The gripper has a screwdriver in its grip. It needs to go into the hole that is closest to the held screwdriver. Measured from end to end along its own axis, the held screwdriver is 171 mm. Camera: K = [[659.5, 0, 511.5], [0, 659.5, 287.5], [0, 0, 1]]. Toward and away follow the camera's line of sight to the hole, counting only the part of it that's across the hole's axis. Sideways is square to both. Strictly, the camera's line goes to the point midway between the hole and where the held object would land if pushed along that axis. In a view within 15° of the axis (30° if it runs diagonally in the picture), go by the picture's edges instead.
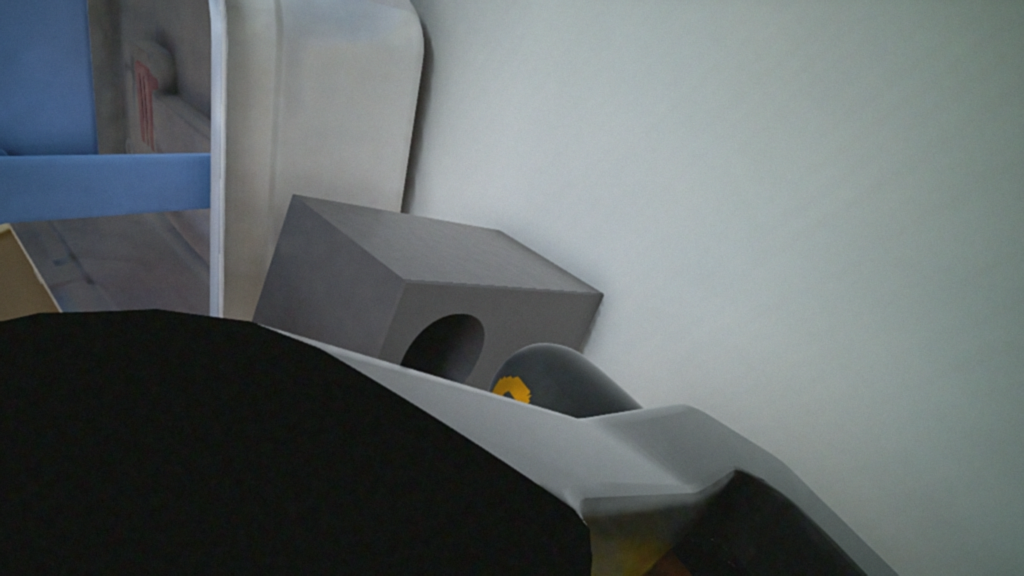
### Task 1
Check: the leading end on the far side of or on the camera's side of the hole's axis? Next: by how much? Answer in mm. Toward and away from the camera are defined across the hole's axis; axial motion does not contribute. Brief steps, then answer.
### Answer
Leading end at (521, 372), hole at (442, 360)
Gap along the axis ≈ 21.0 mm
Pushed straight in, it lands at (429, 300)
Its miss has a component of 47.9 px towards the camera
Scale that way ≈ 3.72 px/mm
Offset = 47.9 / 3.72 = 12.9 mm
Answer: 12.9 mm to the camera's side
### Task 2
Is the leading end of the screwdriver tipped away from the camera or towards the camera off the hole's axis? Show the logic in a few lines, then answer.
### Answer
Leading end at (521, 372)
10 mm back along its center line: (562, 420)
If it were straight, that would be at (574, 412)
The difference has a component of 3.5 px towards the camera
At about 3.24 px/mm, that's 3.5 / 3.24 = 1.1 mm
Its rear end leans asin(1.1 / 10) = 6° that way, so its leading end points away from the camera
Answer: away
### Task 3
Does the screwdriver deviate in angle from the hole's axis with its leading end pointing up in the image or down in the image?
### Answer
up
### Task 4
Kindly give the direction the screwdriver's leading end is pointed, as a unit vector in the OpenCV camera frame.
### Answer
[-0.52, -0.54, 0.67]
